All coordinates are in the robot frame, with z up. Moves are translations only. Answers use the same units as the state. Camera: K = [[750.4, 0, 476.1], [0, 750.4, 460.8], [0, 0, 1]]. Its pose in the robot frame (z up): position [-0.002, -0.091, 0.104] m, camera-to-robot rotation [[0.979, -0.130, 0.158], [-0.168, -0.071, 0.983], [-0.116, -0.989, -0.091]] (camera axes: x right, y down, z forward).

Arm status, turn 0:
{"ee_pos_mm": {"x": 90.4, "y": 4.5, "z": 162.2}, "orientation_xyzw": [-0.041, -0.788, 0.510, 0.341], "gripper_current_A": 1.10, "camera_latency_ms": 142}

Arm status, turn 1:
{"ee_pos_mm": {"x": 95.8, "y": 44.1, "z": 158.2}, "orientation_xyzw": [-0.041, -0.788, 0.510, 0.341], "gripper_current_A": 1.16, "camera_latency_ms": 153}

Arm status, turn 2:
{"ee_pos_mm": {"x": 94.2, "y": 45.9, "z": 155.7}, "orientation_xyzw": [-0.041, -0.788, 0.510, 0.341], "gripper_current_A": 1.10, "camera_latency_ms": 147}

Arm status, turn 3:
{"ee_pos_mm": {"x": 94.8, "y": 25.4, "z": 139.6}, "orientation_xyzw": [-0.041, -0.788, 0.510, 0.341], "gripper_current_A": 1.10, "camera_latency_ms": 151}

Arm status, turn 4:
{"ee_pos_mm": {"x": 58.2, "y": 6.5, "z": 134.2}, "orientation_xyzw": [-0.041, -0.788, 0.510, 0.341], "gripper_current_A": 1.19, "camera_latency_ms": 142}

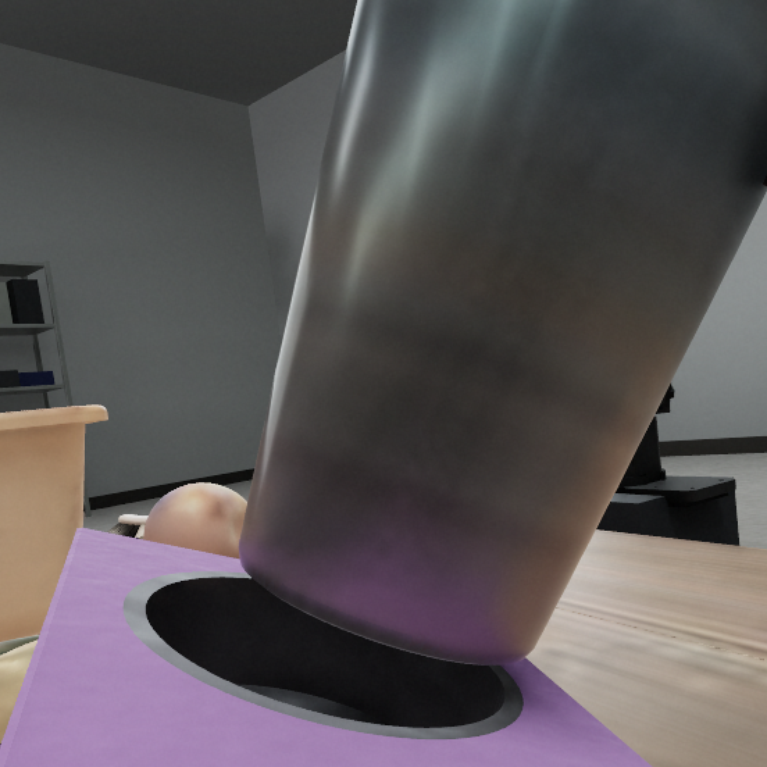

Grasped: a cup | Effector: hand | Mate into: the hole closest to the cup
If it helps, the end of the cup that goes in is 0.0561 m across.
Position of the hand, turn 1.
{"x": 95.8, "y": 44.1, "z": 158.2}
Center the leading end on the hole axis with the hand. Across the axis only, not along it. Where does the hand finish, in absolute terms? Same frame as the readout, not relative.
{"x": 52.1, "y": 2.5, "z": 136.9}
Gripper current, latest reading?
1.19 A
